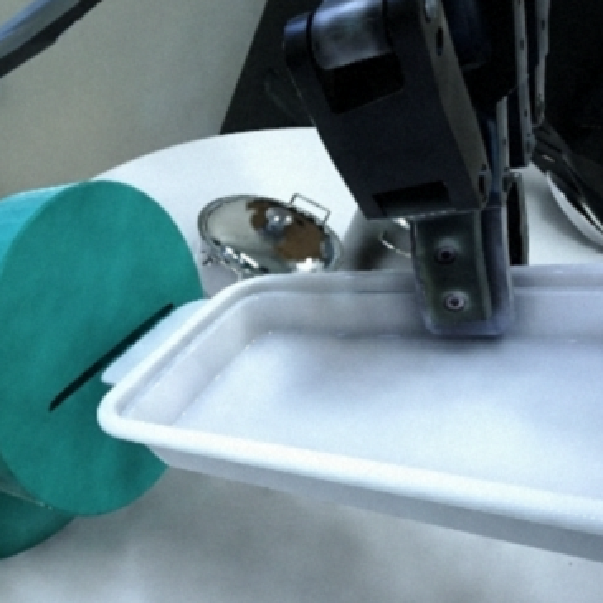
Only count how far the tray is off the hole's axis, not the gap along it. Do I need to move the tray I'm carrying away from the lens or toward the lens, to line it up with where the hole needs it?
I need to move it away from the lens.
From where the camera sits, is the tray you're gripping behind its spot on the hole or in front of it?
In front
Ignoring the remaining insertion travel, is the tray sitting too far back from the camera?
No.
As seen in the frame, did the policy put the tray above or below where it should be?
Above
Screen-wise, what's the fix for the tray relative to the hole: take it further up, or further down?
Take it further down on the screen.
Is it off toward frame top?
Yes
